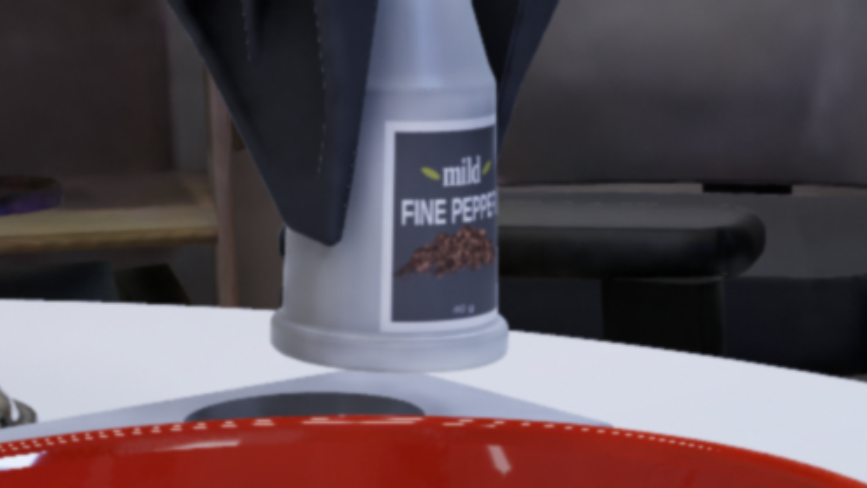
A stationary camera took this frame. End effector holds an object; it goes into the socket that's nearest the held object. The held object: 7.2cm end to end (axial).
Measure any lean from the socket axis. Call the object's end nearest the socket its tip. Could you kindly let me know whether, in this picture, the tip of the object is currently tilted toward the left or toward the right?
The tip is tilted toward the left.

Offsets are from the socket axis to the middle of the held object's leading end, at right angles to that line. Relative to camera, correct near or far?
Far

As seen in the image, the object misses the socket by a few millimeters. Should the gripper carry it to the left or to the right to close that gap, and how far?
To the left, 16.9 mm
